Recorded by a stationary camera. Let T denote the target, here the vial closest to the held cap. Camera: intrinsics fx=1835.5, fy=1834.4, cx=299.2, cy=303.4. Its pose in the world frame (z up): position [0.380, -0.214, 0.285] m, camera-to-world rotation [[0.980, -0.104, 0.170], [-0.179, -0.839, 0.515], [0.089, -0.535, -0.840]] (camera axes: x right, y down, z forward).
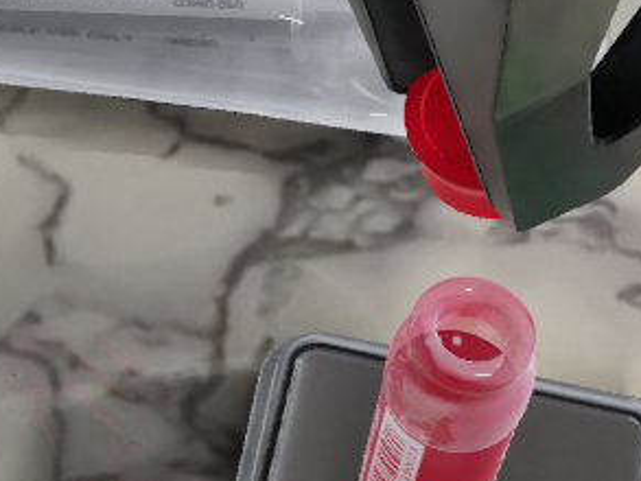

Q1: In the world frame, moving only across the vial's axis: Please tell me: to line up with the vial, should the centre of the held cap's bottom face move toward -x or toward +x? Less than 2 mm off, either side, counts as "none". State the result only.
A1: +x
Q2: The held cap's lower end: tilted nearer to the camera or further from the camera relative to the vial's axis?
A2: Further
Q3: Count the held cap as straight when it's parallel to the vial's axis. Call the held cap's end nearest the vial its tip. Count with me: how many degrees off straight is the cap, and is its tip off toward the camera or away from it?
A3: 10 degrees, away from the camera.
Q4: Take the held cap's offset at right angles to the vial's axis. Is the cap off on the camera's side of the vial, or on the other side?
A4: the camera's side
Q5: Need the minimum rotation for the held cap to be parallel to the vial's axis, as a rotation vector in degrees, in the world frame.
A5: [-5, 13, 0]
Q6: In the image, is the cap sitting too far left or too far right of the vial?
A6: Left
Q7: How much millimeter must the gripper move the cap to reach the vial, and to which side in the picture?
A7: 3 mm to the right
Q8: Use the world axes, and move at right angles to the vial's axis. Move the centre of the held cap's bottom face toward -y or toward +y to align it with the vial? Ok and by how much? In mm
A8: 0 mm
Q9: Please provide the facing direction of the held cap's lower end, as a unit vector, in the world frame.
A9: [0.22, 0.08, -0.97]
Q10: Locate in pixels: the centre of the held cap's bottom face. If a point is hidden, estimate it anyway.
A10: [495, 153]
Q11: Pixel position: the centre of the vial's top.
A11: [474, 326]
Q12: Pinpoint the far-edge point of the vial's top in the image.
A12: [489, 276]
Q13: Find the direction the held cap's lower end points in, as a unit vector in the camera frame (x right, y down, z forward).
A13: [0.12, 0.43, 0.90]
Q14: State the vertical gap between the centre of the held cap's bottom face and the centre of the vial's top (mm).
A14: 35
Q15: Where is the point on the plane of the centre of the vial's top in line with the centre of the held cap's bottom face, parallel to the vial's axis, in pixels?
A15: [443, 327]
